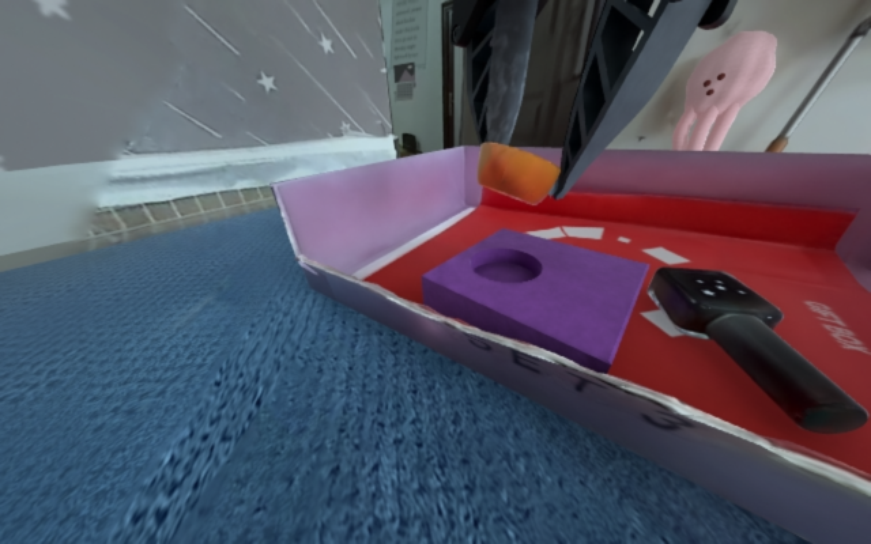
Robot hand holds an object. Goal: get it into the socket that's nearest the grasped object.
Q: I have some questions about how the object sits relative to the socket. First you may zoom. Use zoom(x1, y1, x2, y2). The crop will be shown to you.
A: zoom(420, 150, 590, 320)
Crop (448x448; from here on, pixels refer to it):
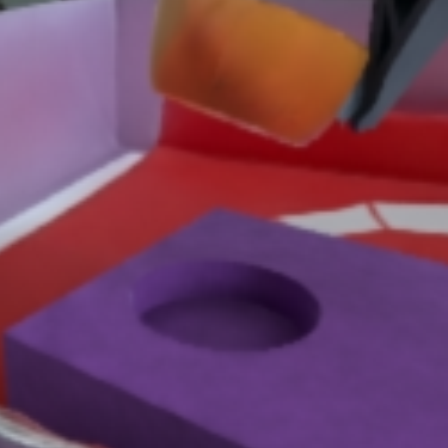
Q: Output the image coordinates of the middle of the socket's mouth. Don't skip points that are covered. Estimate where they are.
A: [222, 300]
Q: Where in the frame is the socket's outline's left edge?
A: [130, 291]
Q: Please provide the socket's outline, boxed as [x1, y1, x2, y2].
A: [129, 260, 320, 351]
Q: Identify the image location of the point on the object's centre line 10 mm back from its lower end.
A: [249, 63]
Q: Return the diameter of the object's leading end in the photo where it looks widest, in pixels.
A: 172 px
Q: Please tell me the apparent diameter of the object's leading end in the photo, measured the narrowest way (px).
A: 7 px
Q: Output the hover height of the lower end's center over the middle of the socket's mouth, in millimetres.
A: 37.4 mm
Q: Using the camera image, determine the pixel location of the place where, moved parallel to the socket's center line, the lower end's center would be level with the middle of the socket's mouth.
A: [206, 296]
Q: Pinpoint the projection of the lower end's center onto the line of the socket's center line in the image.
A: [243, 120]
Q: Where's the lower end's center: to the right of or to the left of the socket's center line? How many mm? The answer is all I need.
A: left, 3.2 mm
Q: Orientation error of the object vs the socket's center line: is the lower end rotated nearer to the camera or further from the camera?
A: nearer
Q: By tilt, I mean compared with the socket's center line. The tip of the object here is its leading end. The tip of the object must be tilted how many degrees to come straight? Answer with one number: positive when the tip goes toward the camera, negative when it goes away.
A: -16.5°
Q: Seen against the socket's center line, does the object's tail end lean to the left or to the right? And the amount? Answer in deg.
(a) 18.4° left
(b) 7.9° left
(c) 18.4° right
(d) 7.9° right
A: c
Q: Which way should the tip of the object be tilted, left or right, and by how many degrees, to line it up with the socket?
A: Right, 18.4 degrees
